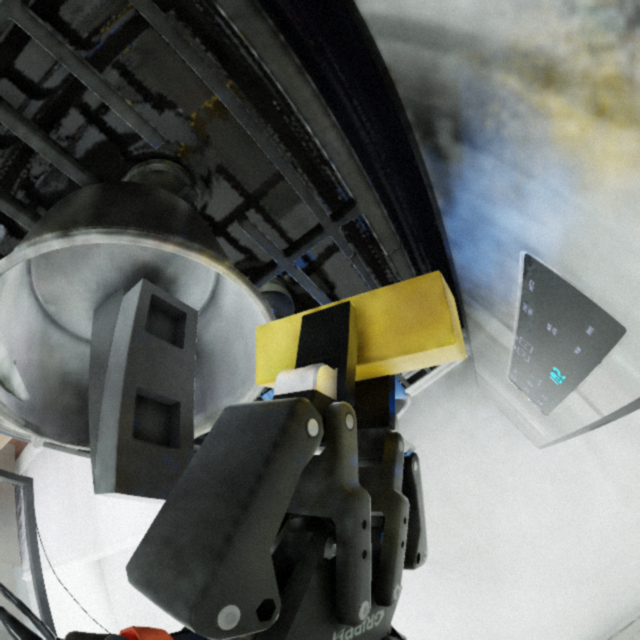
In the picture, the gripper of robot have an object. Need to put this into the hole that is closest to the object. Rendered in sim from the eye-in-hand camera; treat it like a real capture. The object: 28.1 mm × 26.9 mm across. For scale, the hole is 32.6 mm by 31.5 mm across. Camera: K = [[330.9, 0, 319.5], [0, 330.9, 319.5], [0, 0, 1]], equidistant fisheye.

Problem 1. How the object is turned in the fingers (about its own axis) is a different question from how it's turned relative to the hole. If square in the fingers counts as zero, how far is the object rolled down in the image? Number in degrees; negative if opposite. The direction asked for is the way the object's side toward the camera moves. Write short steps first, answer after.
Across its leading end, its midline runs from [274, 333] to [275, 389]
Square in the fingers, that would run from [278, 336] to [271, 387]
So it's rolled about 13° down in the image
=> 13
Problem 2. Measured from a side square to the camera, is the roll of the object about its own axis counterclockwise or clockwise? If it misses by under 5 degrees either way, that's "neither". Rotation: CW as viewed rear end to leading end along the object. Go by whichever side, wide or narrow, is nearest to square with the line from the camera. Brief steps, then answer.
Across its leading end, its midline runs from [274, 333] to [275, 389]
Square to the camera, that would run from [268, 332] to [281, 389]
So it's rolled about 19° clockwise
=> clockwise
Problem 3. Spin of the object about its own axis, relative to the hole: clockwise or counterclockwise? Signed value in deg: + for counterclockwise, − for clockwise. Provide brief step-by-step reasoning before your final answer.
Across its leading end, its midline runs from [274, 333] to [275, 389]
Matched to the hole, that would run from [277, 335] to [272, 388]
So it's rolled about 8° counterclockwise
=> 8
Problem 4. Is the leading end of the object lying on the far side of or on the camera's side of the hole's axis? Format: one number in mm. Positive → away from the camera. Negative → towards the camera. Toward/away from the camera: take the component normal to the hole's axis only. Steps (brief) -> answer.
Leading end at [274, 360], hole at [157, 418]
Gap along the axis ≈ 82.3 mm
Pushed straight in, it lands at [171, 407]
Its miss has a component of 17.3 px away from the camera
Scale that way ≈ 1.28 px/mm
Offset = 17.3 / 1.28 = 13.5 mm
=> 13.5
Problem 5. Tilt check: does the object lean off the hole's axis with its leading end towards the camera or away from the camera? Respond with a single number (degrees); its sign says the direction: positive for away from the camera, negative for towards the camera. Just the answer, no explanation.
7
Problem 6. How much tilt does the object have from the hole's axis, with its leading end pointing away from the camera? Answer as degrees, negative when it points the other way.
7
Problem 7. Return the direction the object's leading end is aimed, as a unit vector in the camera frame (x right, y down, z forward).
[-0.85, 0.24, 0.48]
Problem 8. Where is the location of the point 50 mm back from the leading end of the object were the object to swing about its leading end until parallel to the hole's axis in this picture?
[371, 315]
